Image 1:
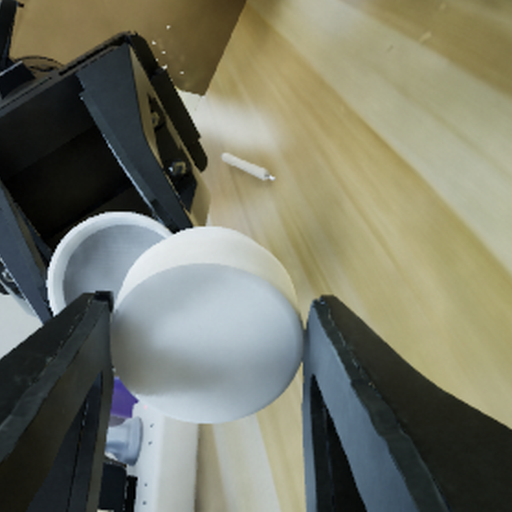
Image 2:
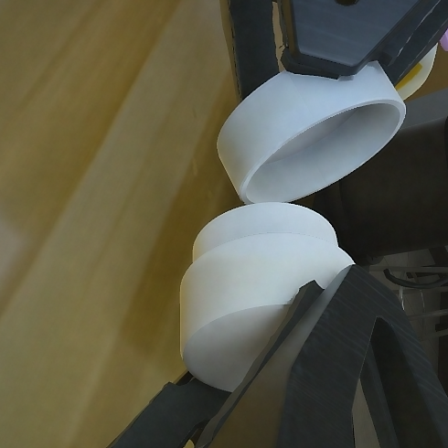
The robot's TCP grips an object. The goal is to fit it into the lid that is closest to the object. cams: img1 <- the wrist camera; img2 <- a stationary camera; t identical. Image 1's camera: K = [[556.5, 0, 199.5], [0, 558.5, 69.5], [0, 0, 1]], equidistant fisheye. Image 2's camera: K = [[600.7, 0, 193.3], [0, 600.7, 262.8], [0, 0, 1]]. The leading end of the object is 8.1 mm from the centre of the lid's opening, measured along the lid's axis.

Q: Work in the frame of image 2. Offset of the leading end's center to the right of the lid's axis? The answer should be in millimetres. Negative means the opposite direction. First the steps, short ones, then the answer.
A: Leading end at (264, 251), lid at (322, 158)
Gap along the axis ≈ 8.1 mm
Pushed straight in, it lands at (247, 217)
Its miss has a component of 93.4 px left
Scale that way ≈ 5.21 px/mm
Offset = 93.4 / 5.21 = 17.9 mm
So: -17.9
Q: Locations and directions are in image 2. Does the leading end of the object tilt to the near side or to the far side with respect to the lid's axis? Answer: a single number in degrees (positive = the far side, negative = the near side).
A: 26
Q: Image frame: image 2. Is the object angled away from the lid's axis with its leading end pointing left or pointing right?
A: Right
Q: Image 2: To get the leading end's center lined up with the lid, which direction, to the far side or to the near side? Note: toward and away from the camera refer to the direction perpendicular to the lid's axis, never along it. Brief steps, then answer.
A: Leading end at (264, 251), lid at (322, 158)
Gap along the axis ≈ 8.1 mm
Pushed straight in, it lands at (247, 217)
Its miss has a component of 15.9 px to the far side
Scale that way ≈ 1.68 px/mm
Offset = 15.9 / 1.68 = 9.5 mm
So: Near side
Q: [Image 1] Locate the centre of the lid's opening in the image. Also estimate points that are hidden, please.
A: (119, 283)
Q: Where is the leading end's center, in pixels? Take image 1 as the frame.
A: (209, 290)
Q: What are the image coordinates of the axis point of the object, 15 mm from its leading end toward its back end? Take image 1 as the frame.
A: (206, 326)
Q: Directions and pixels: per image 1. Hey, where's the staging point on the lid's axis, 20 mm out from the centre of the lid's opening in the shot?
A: (102, 276)
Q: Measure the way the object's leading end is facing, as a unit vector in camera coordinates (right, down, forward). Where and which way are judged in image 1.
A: [0.05, -0.06, 1.00]
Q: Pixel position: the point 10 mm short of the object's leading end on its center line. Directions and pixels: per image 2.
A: (268, 292)
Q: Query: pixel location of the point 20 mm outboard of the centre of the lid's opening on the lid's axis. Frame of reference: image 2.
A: (374, 252)
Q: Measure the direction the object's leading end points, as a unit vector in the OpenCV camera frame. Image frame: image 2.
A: [-0.02, -0.80, 0.61]
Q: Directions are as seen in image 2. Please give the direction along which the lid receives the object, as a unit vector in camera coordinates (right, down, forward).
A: [-0.40, -0.87, 0.29]
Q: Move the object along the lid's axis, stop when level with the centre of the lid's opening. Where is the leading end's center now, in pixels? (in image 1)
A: (209, 292)
